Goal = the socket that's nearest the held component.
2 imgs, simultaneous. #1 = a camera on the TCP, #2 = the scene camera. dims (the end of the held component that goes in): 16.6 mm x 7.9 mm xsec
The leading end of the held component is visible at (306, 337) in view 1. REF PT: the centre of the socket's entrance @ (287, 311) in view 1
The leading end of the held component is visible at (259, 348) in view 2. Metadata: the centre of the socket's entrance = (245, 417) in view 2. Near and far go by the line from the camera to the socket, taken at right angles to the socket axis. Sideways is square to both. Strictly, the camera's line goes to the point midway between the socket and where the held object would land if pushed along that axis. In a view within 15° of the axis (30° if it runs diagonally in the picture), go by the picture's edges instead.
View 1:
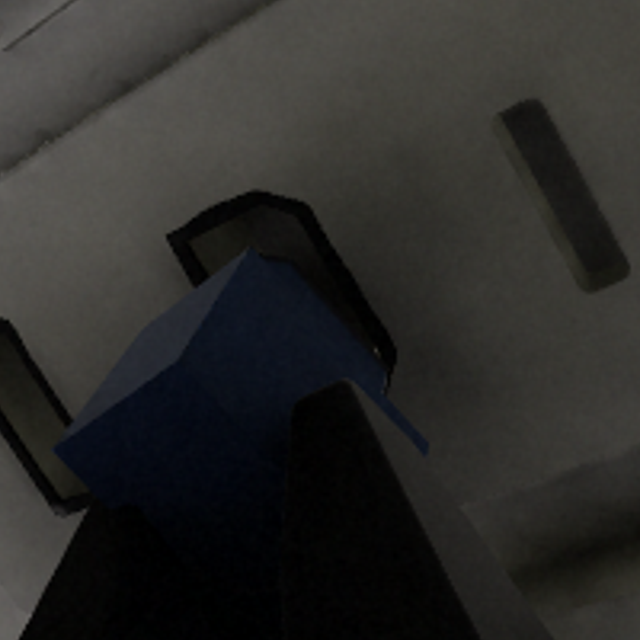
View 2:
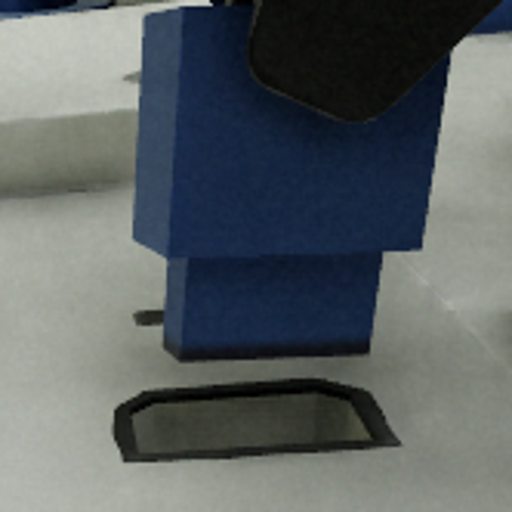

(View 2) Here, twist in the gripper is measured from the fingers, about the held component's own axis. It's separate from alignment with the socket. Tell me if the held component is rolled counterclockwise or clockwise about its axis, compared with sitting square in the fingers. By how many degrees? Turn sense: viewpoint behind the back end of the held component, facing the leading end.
9° counterclockwise

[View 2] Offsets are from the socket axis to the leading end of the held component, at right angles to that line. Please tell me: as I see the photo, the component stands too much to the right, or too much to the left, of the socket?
Too much to the right

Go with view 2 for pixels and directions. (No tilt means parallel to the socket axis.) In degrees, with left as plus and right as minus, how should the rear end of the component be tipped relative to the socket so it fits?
+3°

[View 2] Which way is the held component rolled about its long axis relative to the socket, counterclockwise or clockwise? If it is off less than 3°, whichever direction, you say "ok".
Counterclockwise

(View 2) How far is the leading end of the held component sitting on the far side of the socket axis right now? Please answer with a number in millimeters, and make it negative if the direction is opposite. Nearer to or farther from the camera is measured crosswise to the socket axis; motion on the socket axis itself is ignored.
3.5

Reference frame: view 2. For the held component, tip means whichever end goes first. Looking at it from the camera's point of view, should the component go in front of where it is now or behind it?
front

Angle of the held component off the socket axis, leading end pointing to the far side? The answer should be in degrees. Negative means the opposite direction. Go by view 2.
-9
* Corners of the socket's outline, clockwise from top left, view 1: (183, 243), (283, 192), (395, 378), (292, 417)
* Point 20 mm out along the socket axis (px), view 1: (191, 423)
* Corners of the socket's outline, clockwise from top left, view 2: (127, 398), (344, 382), (378, 439), (137, 454)
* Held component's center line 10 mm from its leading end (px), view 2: (271, 230)
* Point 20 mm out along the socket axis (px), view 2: (256, 183)
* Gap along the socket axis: 5.0 mm
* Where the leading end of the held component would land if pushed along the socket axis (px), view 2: (256, 401)
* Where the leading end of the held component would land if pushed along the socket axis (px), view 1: (325, 312)
